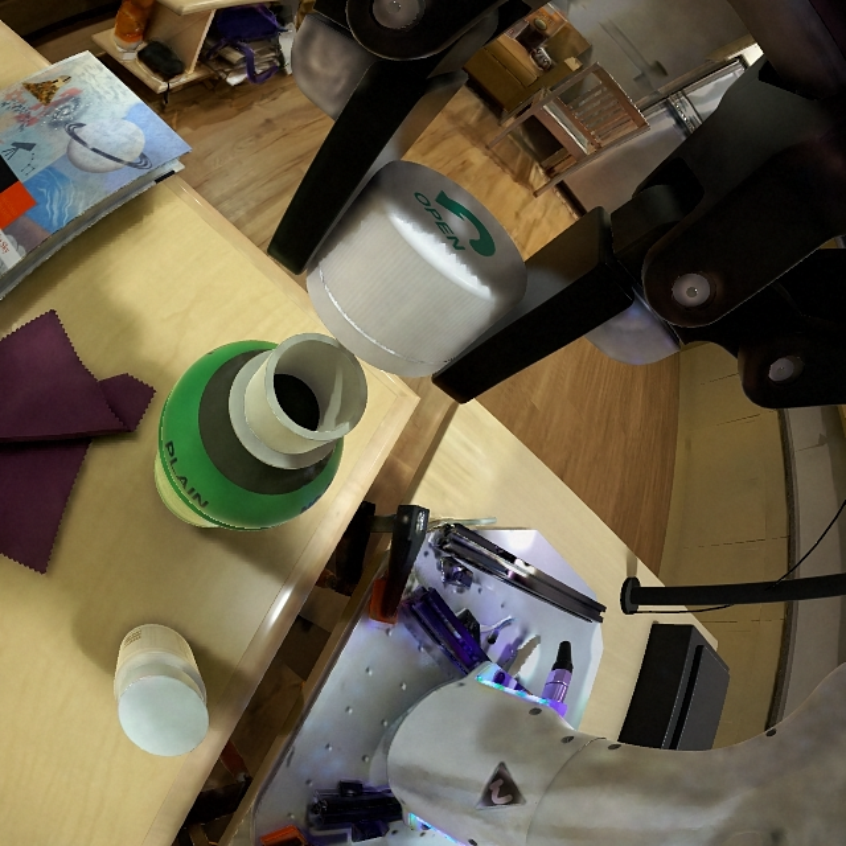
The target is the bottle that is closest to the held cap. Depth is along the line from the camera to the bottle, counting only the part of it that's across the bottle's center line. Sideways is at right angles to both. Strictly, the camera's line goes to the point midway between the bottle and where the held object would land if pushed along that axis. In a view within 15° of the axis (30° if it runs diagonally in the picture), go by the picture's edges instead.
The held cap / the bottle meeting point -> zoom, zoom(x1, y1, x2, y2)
zoom(180, 120, 550, 490)
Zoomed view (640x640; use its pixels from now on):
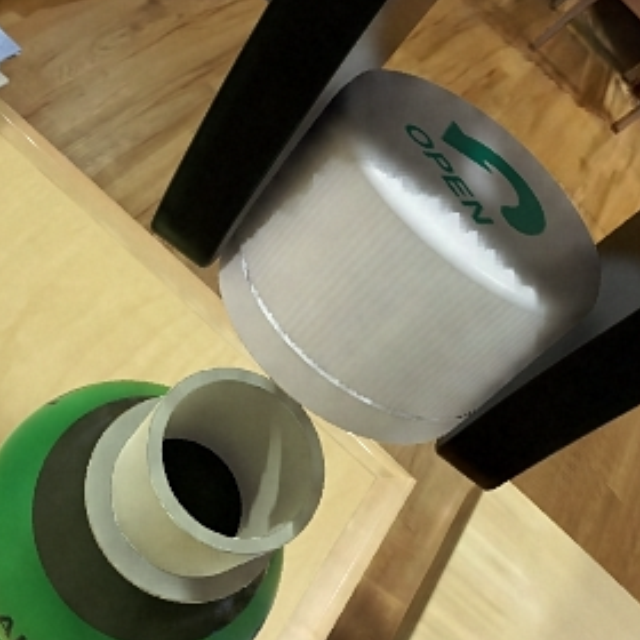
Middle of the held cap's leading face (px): (355, 315)
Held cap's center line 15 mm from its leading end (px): (446, 218)
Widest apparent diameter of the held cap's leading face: 297 px
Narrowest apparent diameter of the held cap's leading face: 182 px
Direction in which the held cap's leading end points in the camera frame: [-0.60, 0.41, 0.69]
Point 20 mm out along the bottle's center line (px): (315, 402)
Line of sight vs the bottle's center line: 29°
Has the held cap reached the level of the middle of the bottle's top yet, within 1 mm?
No
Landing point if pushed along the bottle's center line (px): (247, 404)
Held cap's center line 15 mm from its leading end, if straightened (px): (447, 243)
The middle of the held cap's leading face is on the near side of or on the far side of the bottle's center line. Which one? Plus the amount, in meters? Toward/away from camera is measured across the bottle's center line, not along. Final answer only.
0.0057 m to the far side
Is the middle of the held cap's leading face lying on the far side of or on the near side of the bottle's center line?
Far side
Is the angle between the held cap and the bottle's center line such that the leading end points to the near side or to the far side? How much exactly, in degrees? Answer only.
10° to the near side
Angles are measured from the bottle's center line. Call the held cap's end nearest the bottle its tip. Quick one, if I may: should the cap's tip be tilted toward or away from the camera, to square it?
Away
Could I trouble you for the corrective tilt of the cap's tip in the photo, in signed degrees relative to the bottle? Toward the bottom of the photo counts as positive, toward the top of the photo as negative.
-8°
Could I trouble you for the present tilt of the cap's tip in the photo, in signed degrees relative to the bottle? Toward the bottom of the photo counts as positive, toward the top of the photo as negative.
+8°
